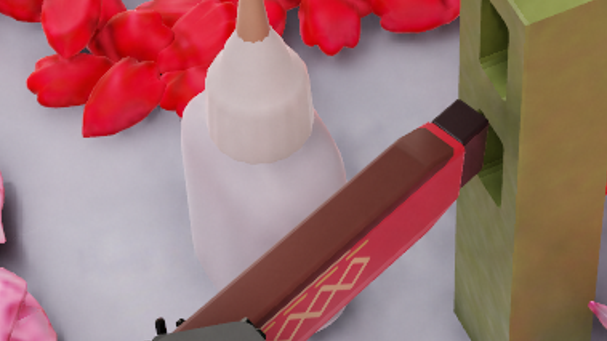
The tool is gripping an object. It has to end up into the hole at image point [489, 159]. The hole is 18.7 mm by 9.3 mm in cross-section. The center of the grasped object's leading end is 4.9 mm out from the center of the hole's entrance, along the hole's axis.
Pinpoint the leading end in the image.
(471, 132)
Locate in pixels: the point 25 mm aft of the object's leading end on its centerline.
(369, 222)
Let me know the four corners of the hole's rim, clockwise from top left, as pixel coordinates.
(478, 105), (504, 145), (500, 212), (475, 173)
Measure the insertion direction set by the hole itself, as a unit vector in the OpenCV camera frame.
[0.90, -0.34, 0.26]
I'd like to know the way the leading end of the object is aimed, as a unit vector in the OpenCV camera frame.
[0.67, -0.55, 0.50]
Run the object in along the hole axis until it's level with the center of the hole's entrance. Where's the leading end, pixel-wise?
(498, 122)
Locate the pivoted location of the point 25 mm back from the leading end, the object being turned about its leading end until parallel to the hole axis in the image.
(332, 187)
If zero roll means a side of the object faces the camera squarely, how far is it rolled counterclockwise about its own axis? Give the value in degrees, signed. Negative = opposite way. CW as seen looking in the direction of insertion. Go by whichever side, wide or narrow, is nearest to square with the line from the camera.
24
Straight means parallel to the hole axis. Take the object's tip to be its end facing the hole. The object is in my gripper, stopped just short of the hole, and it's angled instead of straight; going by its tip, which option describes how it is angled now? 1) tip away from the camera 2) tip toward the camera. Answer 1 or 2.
1
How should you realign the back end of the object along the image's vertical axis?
Tilt it up
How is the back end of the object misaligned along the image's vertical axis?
Tilted down
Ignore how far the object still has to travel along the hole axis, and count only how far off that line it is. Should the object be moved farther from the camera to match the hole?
Yes
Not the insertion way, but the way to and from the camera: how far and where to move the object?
12.0 mm farther from the camera
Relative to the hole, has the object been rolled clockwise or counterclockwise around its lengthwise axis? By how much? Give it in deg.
2 degrees clockwise
